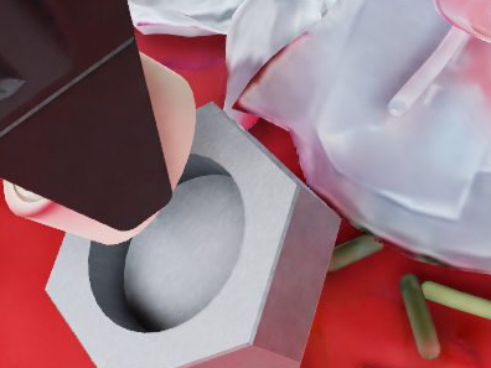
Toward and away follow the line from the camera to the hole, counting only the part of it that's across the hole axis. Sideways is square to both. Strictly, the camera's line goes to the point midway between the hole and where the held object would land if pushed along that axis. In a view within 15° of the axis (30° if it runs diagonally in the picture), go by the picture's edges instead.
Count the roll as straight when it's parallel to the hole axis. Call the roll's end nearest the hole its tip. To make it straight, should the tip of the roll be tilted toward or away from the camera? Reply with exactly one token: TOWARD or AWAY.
AWAY

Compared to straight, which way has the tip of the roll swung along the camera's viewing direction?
Toward the camera

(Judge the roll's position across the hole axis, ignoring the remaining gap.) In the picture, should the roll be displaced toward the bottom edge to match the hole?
Yes

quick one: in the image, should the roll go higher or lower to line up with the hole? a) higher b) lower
b

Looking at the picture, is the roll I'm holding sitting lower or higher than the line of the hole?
higher

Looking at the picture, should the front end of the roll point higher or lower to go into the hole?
lower

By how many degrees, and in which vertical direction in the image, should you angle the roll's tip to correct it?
7° down

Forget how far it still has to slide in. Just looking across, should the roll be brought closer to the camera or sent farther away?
closer

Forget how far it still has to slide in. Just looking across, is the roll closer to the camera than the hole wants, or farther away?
farther away

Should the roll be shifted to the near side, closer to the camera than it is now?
Yes
